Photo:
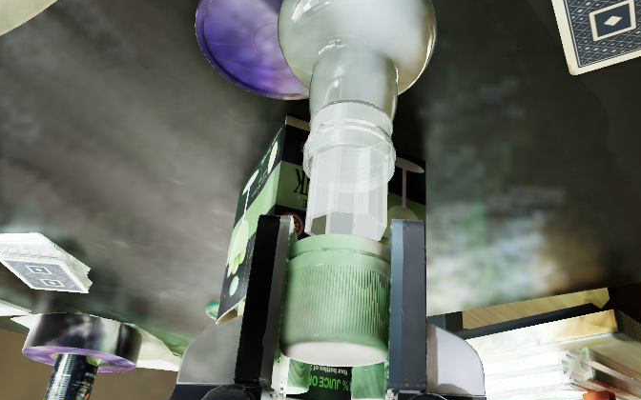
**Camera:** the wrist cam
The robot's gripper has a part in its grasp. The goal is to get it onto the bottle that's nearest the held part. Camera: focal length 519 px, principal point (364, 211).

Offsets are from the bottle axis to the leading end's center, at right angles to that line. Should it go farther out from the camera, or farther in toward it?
Farther out from the camera, 1.9 mm.
